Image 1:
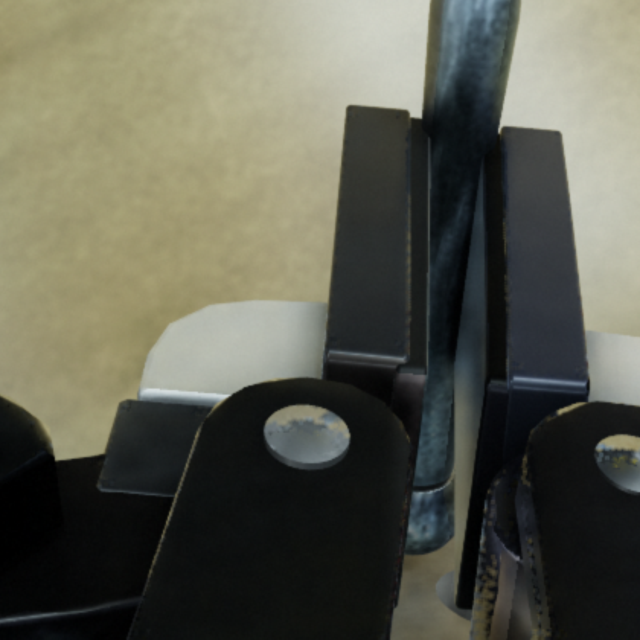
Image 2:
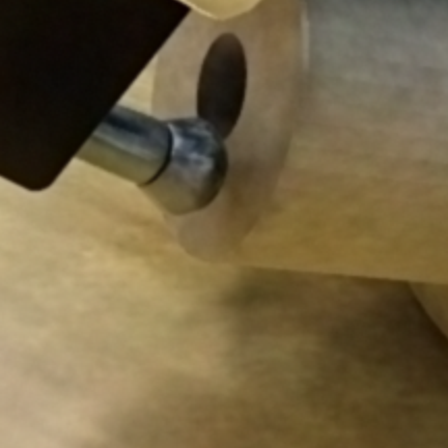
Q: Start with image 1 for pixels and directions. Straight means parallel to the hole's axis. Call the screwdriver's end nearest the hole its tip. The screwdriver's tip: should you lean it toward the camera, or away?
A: toward

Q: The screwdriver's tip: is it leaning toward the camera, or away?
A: away

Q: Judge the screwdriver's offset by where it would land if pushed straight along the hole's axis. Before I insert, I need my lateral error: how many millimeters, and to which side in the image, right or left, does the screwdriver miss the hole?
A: 10.0 mm, left

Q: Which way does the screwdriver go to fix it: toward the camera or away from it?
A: Toward the camera, 4.8 mm.

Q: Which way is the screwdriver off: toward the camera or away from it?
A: Away from the camera, 4.8 mm.
